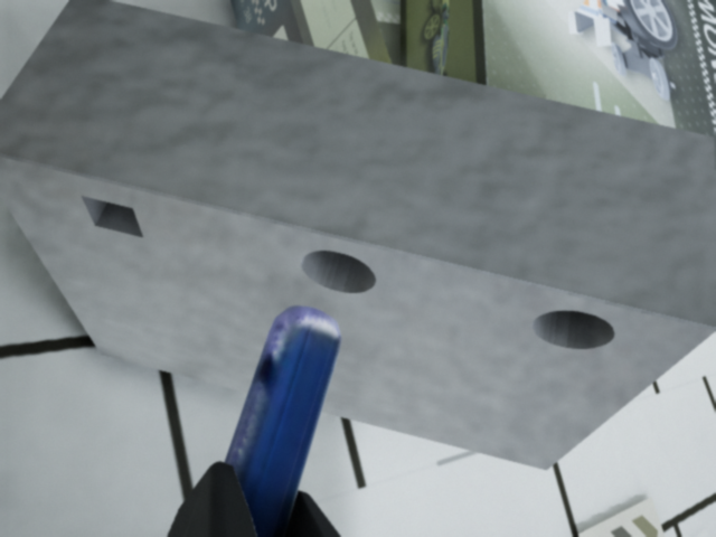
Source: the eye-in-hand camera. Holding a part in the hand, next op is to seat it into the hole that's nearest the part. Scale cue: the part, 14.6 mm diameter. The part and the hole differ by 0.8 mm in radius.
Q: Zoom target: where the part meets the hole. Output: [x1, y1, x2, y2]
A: [180, 140, 530, 490]
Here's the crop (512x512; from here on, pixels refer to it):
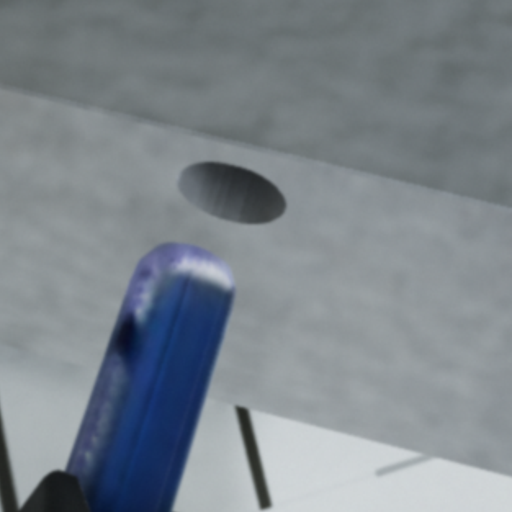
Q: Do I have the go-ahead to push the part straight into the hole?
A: No. Swing the part's tail end 5 degrees to the near side, pivoting on its leading end. Move the part 2 mm right. Then push it straight in.
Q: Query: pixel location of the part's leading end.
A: (195, 252)
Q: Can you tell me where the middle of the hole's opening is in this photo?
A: (231, 194)
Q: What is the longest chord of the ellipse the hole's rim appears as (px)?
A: 113 px
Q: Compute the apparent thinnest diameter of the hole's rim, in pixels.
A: 55 px
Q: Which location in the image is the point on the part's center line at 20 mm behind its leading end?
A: (151, 390)
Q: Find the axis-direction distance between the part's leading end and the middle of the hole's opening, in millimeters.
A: 11 mm
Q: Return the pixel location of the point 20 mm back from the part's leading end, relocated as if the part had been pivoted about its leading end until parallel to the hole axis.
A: (153, 387)
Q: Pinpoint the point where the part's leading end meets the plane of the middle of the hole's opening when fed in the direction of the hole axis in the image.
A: (214, 189)
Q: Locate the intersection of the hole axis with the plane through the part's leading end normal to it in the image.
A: (212, 257)
